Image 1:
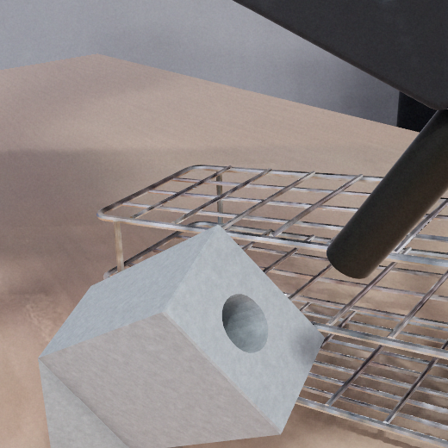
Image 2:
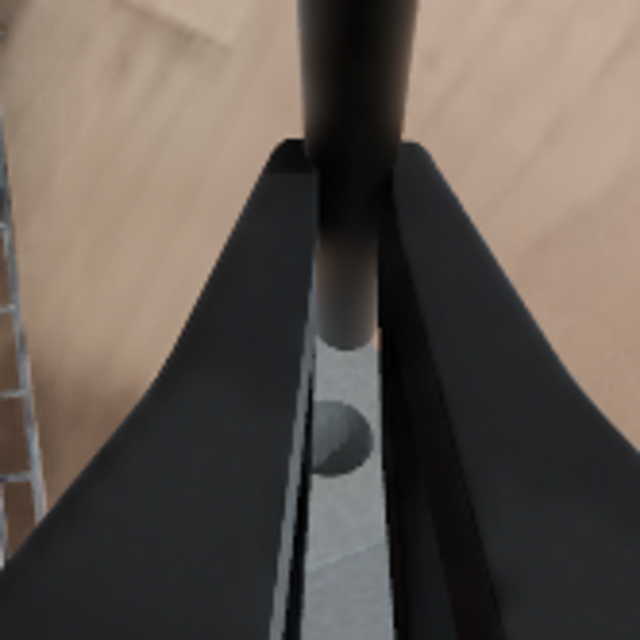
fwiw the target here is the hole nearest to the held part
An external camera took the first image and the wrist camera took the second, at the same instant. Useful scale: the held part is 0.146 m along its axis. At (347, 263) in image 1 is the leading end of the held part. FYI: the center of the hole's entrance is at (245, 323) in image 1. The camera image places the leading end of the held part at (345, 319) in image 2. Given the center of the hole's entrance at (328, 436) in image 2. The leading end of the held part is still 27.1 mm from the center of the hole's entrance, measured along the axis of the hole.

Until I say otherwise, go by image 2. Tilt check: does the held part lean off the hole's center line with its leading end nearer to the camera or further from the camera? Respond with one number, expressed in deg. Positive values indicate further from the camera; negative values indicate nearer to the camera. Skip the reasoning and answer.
+27

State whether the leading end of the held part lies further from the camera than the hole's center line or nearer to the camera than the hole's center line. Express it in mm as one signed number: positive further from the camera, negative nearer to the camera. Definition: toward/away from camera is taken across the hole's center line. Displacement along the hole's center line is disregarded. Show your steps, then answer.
Image 2: leading end at (345, 319), hole at (328, 436)
Image 1: leading end at (347, 263), hole at (245, 323)
Let g be the gap along the axis, d the offset away from image 2's camera, and s the offset to the right in image 2
s ≈ 1.9 mm
In image 2 it looks 12.6 mm out along the axis: 0.61 g + 0.79 d - 0.01 s = 12.6
In image 1 it looks -4.5 mm across the axis (down is positive): 0.99 d + 0.16 s = -4.5
Solving: g = 27.0 mm, d = -4.9 mm
Answer: -4.9

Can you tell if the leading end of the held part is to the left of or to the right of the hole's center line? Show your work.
Leading end at (345, 319), hole at (328, 436)
Gap along the axis ≈ 27.1 mm
Pushed straight in, it lands at (342, 469)
Its miss has a component of 14.5 px to the right
Scale that way ≈ 7.7 px/mm
Offset = 14.5 / 7.7 = 1.9 mm
Answer: right
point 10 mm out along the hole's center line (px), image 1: (285, 311)
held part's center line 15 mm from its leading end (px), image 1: (403, 195)
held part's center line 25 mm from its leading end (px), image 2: (349, 242)
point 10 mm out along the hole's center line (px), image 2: (329, 385)
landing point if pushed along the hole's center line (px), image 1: (228, 304)

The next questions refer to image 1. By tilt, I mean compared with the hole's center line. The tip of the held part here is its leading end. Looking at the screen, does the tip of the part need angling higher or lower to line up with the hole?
Higher

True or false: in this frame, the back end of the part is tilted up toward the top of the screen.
True
